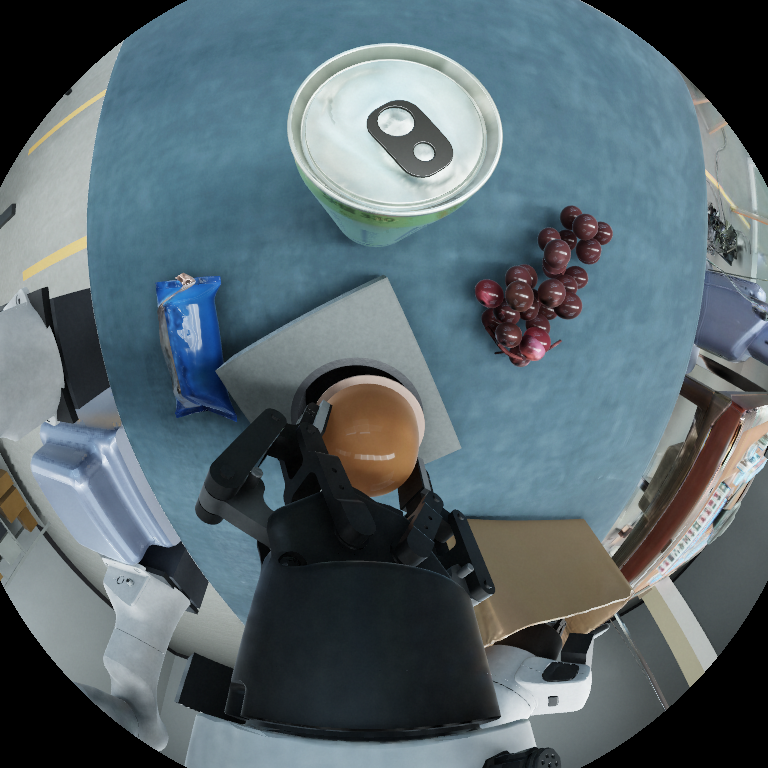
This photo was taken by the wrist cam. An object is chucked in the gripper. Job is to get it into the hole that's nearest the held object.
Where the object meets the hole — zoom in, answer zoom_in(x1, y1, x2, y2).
zoom_in(290, 300, 500, 510)
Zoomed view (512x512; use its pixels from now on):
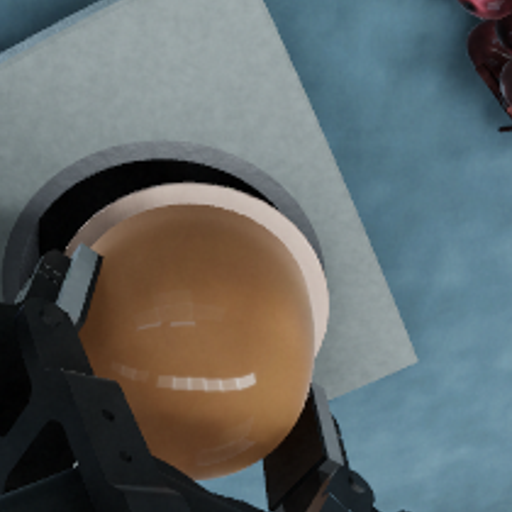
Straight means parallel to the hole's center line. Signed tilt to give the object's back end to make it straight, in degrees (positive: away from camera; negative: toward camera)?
+3°
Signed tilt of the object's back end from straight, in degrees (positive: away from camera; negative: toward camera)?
-3°
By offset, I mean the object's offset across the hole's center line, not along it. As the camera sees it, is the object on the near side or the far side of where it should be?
the far side
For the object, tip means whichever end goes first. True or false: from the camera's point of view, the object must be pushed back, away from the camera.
False
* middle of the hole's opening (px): [163, 296]
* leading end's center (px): [189, 313]
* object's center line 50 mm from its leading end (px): [188, 418]
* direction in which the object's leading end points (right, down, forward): [-0.04, -0.36, 0.93]
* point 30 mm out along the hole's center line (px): [161, 355]
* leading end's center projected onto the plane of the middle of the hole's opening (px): [189, 306]
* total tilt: 3°
